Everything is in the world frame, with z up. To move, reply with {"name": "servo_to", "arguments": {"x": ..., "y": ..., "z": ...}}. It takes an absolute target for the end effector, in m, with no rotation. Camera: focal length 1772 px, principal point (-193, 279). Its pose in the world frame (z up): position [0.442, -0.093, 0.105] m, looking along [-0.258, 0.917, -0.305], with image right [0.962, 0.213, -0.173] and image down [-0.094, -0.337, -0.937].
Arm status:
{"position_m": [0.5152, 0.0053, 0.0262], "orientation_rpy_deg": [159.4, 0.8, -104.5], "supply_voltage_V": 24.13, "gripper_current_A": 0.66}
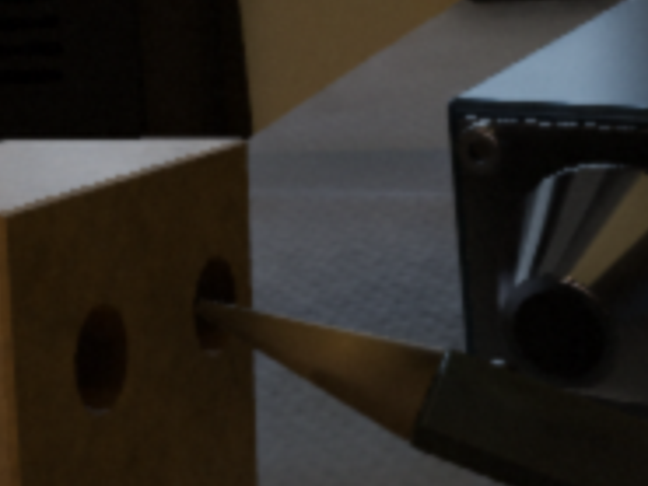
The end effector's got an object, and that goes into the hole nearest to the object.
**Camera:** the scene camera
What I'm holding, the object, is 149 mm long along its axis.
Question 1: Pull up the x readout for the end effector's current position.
0.5152 m
